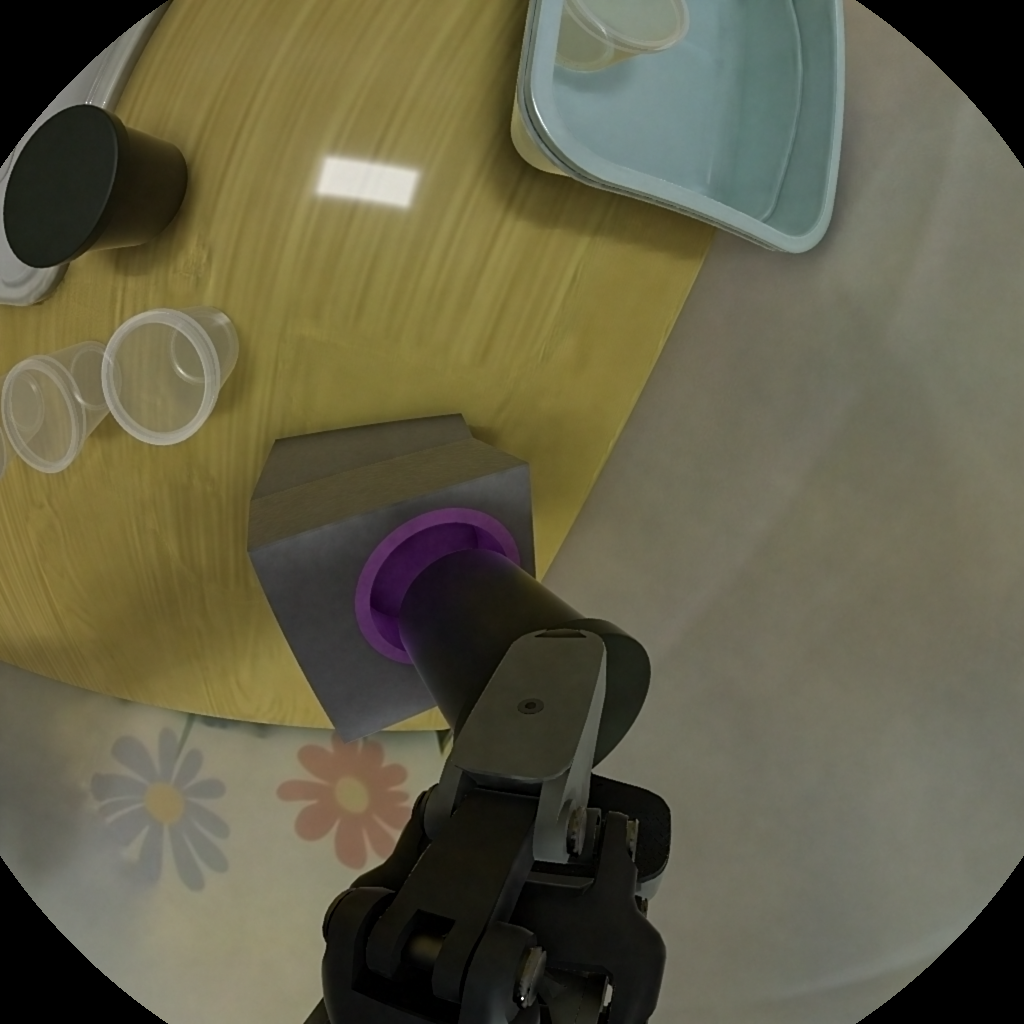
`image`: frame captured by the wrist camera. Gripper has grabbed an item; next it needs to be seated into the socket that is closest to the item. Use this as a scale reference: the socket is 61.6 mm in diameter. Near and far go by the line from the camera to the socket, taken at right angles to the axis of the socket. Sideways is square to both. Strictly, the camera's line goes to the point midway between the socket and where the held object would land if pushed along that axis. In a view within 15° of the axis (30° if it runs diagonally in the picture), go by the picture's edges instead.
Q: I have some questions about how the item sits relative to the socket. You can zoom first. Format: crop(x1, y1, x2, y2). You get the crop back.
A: crop(280, 450, 610, 780)
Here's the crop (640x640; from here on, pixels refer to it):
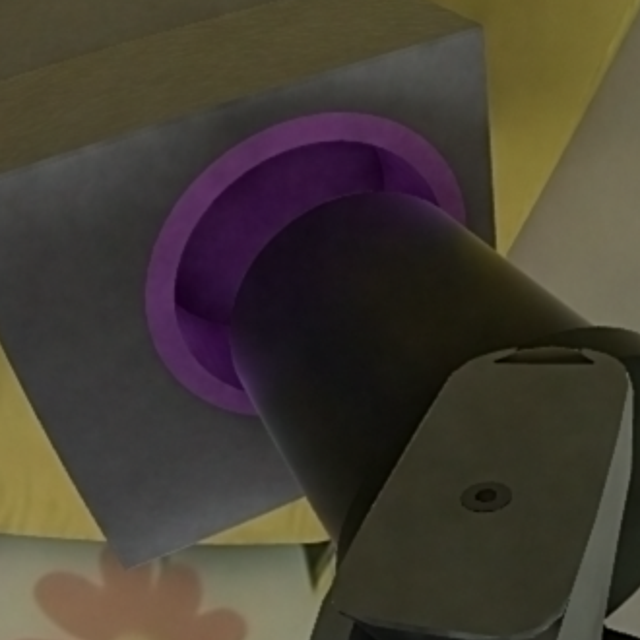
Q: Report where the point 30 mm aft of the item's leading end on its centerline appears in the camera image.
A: (421, 387)
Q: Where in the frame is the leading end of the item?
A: (355, 311)
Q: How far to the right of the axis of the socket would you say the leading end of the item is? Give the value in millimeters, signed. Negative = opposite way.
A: 1.7
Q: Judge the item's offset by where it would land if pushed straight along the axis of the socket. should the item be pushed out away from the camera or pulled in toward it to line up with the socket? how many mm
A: pulled in toward the camera, 7.9 mm
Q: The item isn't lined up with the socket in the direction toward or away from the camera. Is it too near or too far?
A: Too far
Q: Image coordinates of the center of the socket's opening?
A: (317, 278)
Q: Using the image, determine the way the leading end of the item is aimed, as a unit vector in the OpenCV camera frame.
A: [-0.49, -0.28, 0.83]
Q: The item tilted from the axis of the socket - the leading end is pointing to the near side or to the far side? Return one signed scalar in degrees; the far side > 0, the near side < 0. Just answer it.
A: 5
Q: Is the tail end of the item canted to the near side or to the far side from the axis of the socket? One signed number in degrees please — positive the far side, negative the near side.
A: -5
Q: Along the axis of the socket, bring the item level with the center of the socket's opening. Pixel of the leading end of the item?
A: (341, 295)
